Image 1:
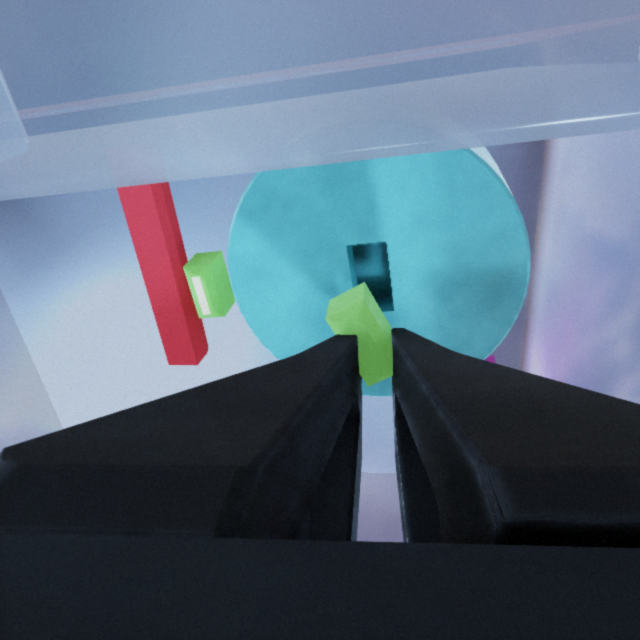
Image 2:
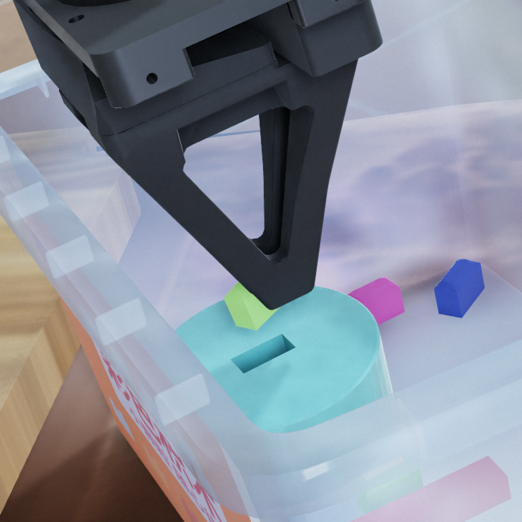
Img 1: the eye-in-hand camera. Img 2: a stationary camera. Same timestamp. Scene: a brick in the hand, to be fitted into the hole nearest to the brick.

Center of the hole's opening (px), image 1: [370, 279]
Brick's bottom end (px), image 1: [366, 323]
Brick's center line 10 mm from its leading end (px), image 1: [365, 345]
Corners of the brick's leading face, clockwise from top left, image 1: [329, 299], [364, 281], [402, 347], [368, 363]
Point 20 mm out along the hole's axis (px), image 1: [361, 324]
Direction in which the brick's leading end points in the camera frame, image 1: [0.10, -0.40, 0.91]
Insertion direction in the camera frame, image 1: [0.17, -0.50, 0.85]
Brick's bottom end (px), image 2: [264, 310]
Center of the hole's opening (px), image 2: [263, 353]
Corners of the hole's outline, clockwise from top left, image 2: [230, 359], [281, 333], [295, 347], [243, 373]
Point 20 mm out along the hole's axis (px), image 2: [247, 296]
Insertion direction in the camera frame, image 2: [0.22, 0.82, 0.54]
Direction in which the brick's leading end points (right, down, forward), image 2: [0.34, 0.80, 0.49]
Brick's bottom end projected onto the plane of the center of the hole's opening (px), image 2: [274, 347]
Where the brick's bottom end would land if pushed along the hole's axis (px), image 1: [372, 294]

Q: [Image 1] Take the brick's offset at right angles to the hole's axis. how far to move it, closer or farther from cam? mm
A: closer, 4 mm

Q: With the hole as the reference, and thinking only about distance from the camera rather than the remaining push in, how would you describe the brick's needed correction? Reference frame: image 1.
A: Closer to the camera

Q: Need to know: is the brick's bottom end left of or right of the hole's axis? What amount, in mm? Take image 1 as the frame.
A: 1 mm right

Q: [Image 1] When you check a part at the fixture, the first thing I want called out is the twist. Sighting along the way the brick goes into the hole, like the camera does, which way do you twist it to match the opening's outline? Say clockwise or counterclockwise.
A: clockwise

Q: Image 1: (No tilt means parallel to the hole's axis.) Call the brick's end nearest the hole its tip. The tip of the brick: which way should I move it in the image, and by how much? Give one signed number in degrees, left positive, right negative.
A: -3°

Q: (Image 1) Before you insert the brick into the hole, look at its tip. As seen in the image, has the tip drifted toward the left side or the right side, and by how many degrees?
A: The left side, 3 degrees

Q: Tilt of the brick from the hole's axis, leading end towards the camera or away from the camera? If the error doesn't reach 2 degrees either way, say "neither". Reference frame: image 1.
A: Away

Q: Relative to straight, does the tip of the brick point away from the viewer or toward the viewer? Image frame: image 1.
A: away

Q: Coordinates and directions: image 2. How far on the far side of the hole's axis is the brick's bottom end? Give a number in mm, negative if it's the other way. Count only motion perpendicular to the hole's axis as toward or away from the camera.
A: +1

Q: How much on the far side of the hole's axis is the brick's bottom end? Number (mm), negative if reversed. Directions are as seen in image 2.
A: +1

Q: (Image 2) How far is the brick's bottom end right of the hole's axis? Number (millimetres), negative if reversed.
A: +4

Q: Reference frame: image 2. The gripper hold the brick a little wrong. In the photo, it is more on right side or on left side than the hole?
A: Right side
